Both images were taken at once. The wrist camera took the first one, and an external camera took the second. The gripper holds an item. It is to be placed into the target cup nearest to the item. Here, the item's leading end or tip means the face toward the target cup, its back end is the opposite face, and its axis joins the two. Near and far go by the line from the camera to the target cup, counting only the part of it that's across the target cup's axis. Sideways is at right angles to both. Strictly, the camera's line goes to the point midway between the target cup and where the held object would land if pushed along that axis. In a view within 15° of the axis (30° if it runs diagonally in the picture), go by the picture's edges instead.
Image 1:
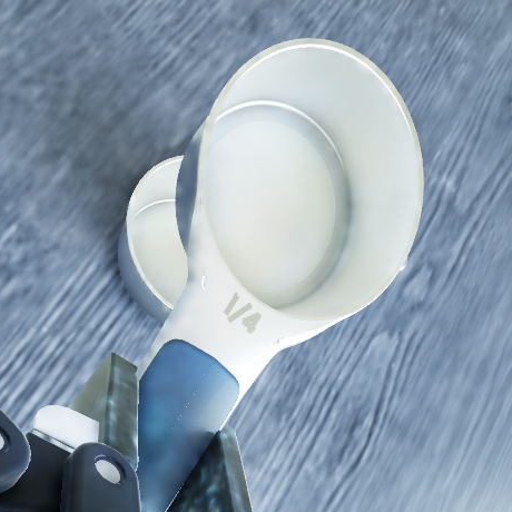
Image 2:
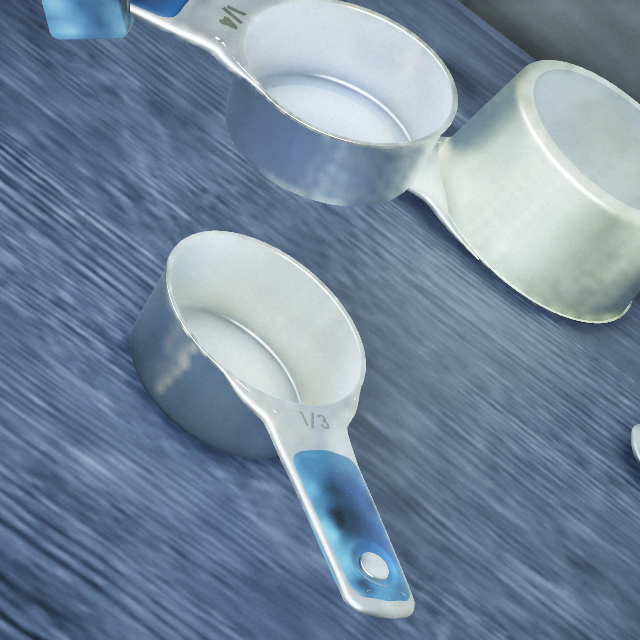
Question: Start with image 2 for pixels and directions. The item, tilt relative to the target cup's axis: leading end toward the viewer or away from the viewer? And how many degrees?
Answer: away, 7 degrees

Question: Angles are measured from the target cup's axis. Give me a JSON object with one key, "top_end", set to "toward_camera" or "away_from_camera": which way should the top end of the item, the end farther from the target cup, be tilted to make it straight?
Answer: {"top_end": "away_from_camera"}
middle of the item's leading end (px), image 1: x=267, y=210
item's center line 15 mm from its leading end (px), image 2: x=338, y=98
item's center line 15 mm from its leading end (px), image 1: x=296, y=199

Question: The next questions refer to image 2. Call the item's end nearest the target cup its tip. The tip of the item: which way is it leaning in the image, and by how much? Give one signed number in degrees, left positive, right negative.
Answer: -13°

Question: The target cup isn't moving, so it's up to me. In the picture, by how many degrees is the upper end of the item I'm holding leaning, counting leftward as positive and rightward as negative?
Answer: 13°
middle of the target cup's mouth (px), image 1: x=208, y=239
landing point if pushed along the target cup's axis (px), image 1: x=186, y=277
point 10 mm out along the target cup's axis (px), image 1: x=219, y=228
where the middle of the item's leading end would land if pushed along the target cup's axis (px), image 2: x=212, y=280
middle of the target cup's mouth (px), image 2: x=267, y=317
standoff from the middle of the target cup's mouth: 58 mm
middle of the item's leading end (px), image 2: x=321, y=140

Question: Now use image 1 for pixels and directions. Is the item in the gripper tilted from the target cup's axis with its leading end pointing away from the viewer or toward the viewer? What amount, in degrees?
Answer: away, 11 degrees

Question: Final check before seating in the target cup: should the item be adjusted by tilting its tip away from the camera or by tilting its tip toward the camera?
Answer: It should be adjusted by tilting its tip 11° toward the camera.
